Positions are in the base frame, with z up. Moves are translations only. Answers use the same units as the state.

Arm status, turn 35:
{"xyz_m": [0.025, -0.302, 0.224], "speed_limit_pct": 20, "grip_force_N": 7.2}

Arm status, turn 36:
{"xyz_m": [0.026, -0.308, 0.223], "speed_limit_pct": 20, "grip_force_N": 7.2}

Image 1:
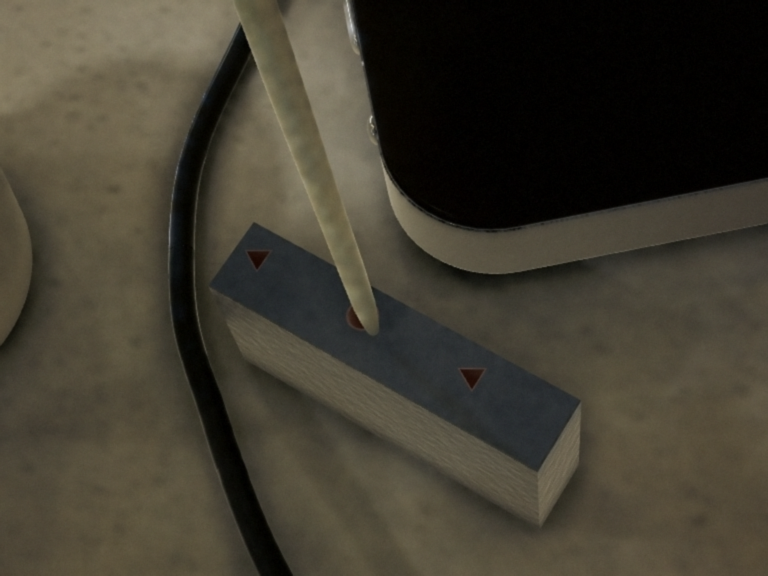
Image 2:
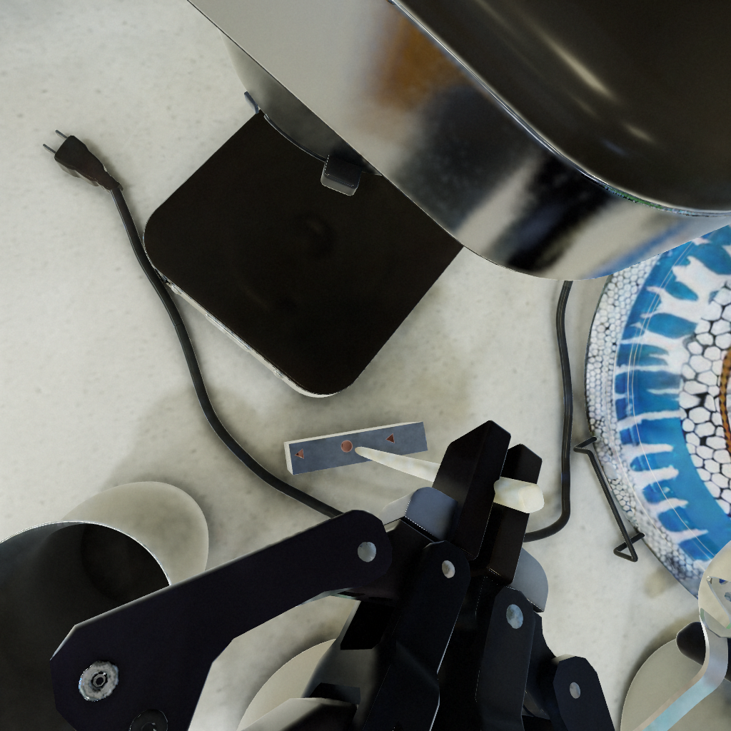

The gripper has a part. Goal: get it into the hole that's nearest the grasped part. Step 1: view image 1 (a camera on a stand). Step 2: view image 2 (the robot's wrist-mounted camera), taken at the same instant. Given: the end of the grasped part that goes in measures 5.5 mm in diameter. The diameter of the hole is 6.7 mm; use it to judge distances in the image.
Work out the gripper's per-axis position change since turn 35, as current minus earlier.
[0.001, -0.006, -0.001]

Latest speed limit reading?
20%

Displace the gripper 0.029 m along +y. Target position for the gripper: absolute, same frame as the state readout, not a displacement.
[0.026, -0.279, 0.223]
